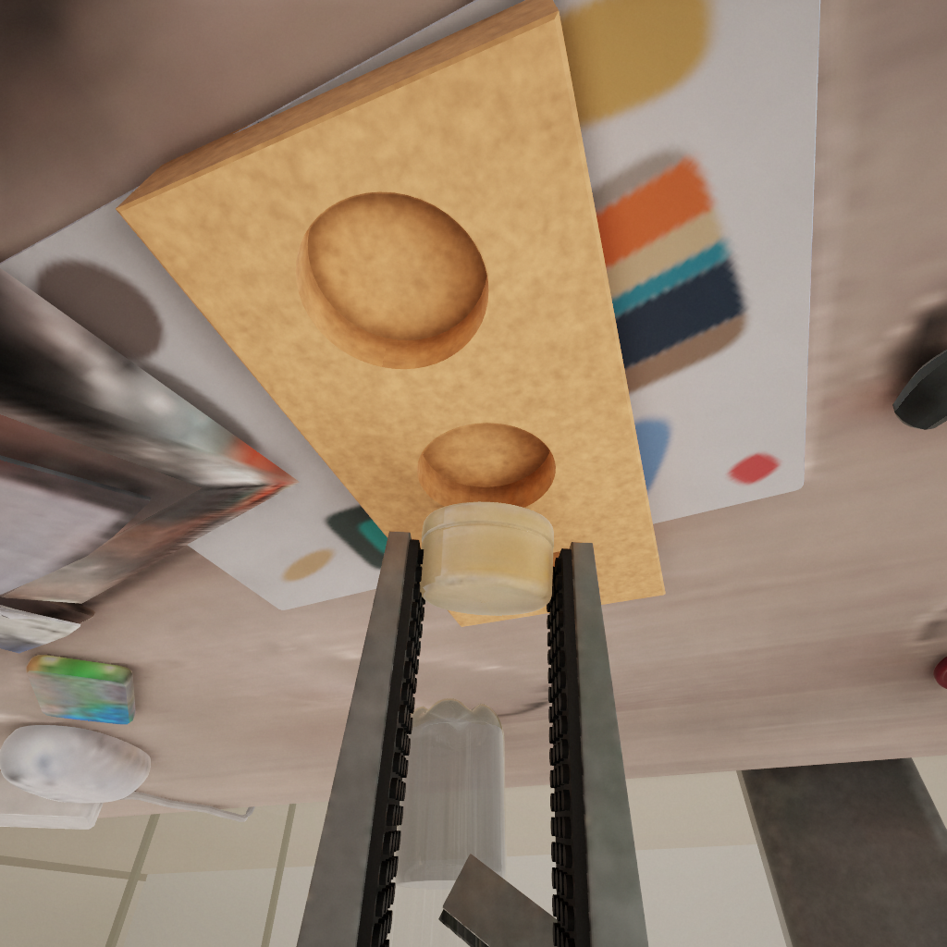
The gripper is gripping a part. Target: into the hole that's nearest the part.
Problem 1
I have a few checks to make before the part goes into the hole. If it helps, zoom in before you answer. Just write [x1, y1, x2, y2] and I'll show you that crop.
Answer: [360, 360, 640, 640]
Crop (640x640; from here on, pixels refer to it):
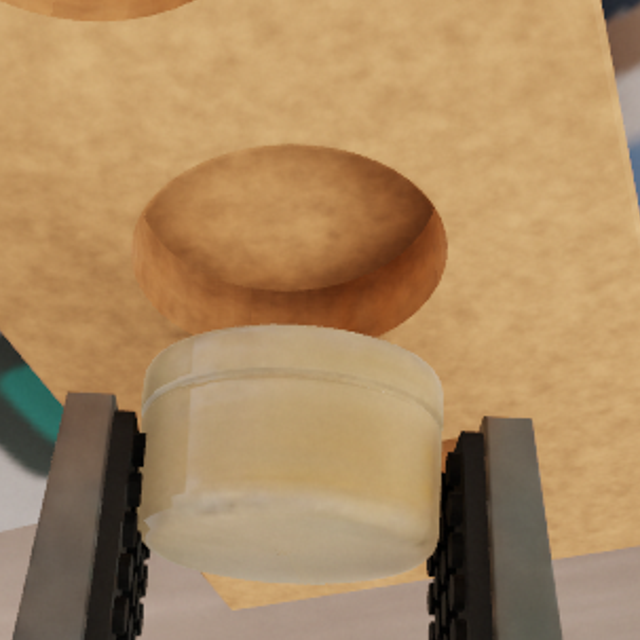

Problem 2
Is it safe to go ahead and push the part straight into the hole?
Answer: No. Tilt the part's rear end 3° right and 14° toward the camera, pivoting on its leading end. Then slide it straight in.
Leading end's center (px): [293, 384]
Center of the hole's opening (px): [288, 260]
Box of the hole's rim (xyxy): [131, 144, 447, 355]
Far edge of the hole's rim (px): [290, 355]
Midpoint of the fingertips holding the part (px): [293, 474]
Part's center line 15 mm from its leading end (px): [286, 529]
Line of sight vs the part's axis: 68°
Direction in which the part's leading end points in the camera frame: [0.05, -0.88, 0.47]

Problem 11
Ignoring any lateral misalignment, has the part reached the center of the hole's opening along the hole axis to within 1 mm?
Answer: No
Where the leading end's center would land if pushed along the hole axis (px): [290, 260]
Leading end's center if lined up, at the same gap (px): [290, 384]
